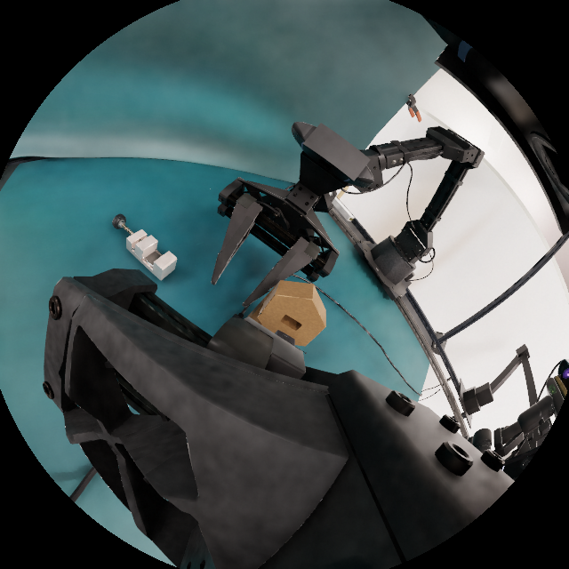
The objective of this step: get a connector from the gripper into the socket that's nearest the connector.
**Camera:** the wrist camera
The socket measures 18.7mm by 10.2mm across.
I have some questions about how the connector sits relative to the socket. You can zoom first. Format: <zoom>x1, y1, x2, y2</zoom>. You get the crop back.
<zoom>250, 260, 350, 360</zoom>
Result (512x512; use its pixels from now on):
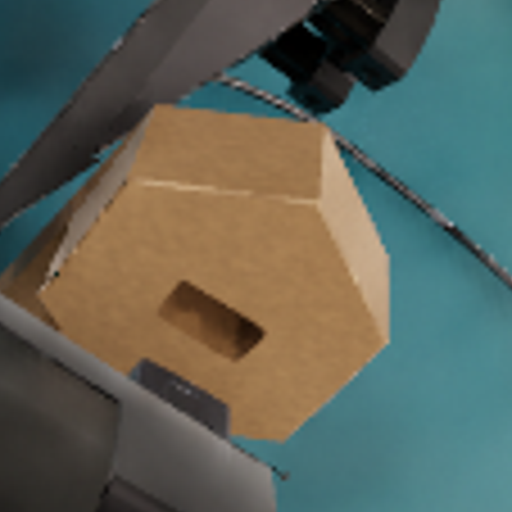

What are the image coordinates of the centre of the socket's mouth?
x=210, y=322

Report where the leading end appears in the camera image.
x=173, y=398

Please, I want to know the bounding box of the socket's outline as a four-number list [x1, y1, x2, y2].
[152, 278, 269, 365]

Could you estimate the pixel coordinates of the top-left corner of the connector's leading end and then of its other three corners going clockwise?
x=144, y=352, x=234, y=405, x=201, y=441, x=113, y=390

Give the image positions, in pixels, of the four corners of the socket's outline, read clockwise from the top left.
x=183, y=278, x=269, y=331, x=237, y=365, x=152, y=313

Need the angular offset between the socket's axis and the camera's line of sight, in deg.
39°

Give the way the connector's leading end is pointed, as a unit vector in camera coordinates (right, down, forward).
[0.08, -0.35, 0.93]

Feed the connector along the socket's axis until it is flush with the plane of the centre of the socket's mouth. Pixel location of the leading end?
x=193, y=318

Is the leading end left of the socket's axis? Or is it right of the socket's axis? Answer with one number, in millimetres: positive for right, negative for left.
-3.3

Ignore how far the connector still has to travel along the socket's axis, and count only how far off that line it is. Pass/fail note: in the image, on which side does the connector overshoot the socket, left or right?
Left

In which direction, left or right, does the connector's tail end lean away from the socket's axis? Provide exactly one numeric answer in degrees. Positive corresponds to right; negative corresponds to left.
3

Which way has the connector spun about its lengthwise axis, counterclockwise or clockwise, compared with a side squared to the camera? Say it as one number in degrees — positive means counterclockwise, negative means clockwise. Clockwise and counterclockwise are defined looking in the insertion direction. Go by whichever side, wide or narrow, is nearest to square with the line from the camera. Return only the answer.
-27

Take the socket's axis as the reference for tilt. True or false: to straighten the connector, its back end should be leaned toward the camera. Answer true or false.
false

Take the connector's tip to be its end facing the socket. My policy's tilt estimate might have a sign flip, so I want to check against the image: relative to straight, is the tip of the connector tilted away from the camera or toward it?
The tip is tilted away from the camera.
